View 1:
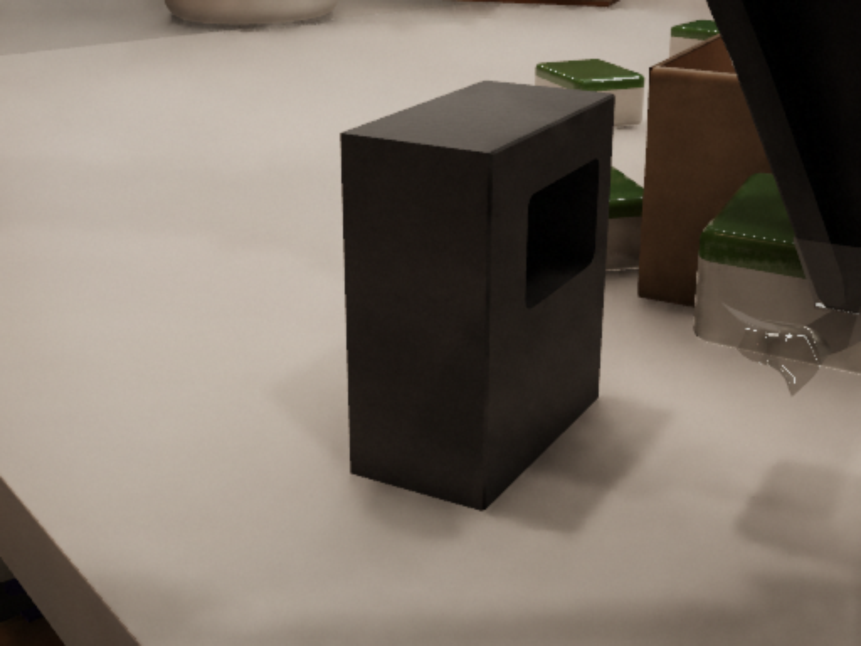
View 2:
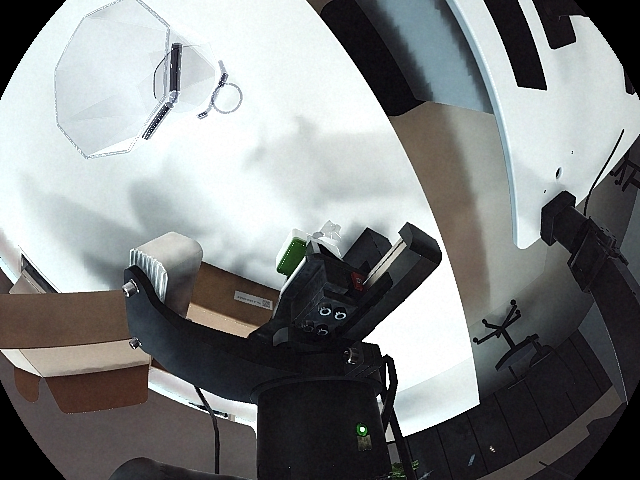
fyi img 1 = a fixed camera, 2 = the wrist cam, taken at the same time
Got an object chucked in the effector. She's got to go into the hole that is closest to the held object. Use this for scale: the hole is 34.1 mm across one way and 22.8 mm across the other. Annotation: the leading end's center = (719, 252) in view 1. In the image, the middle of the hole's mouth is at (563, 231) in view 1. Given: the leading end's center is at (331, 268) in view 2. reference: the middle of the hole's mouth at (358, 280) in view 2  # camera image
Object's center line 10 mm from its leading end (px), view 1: (774, 261)
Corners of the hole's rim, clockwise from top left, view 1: (528, 196), (599, 156), (594, 261), (524, 313)
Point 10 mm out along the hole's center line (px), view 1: (611, 239)
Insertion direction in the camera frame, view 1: [-0.87, -0.18, 0.46]
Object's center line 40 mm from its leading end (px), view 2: (288, 250)
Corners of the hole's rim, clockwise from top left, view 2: (366, 259), (373, 275), (350, 300), (345, 283)
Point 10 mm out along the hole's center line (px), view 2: (349, 276)
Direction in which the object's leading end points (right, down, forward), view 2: [0.85, 0.39, 0.35]
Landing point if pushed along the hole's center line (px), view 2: (359, 280)
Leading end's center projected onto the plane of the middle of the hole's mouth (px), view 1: (561, 226)
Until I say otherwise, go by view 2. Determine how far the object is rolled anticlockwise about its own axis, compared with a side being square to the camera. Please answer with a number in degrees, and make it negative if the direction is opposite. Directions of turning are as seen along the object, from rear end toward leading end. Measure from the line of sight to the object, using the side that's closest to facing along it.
-27.6
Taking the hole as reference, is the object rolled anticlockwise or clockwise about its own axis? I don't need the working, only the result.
Anticlockwise
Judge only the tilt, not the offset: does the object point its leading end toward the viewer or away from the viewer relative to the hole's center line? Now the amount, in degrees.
Toward, 1.3°
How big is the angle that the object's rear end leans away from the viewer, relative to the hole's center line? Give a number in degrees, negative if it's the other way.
1.3
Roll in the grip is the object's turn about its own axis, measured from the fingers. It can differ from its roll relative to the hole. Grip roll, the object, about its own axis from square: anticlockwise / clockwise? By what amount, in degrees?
Anticlockwise, 6.7°
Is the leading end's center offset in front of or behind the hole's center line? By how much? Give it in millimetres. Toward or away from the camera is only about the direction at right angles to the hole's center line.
In front, 2.0 mm
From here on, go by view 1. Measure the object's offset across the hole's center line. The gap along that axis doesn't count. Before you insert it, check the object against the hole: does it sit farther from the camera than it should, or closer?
Closer
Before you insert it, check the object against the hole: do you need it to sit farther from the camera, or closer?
Farther
